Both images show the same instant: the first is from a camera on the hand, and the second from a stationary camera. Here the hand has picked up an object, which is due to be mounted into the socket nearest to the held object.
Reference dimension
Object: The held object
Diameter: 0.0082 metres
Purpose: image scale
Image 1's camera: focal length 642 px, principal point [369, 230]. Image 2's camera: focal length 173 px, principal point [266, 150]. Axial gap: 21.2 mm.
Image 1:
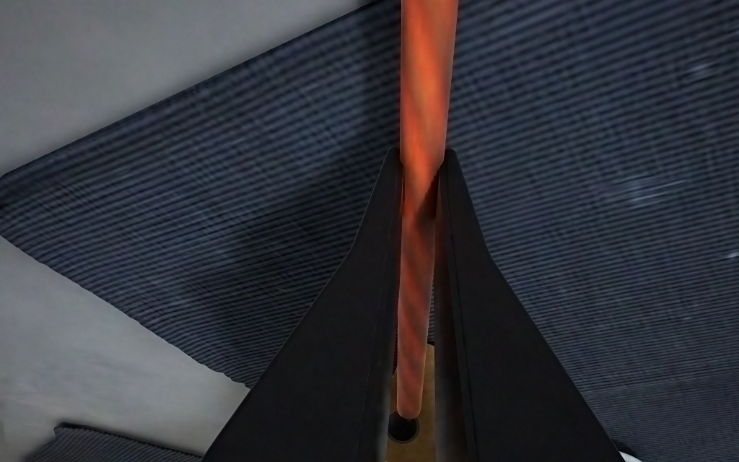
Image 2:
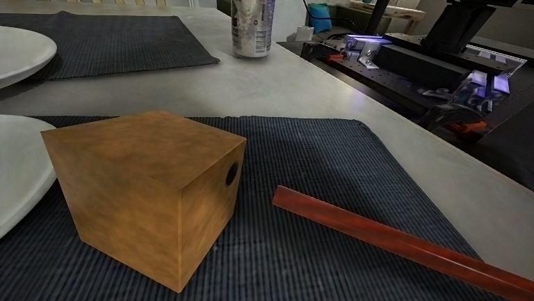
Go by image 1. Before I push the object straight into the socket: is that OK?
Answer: Not yet. Move the object 2 mm left and 1 mm away from the camera. Then slide it straight in.
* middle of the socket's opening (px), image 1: [402, 426]
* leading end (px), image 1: [408, 407]
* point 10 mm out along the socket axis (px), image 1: [402, 417]
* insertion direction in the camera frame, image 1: [0.04, 0.59, 0.80]
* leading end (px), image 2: [275, 194]
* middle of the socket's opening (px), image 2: [232, 174]
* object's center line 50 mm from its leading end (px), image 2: [404, 244]
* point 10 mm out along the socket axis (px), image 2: [252, 181]
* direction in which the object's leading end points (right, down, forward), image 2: [-0.93, -0.32, 0.18]
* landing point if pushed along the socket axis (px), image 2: [229, 176]
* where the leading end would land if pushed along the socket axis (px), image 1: [408, 429]
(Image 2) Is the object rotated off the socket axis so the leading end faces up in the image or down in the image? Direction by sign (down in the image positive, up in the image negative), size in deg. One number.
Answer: -1
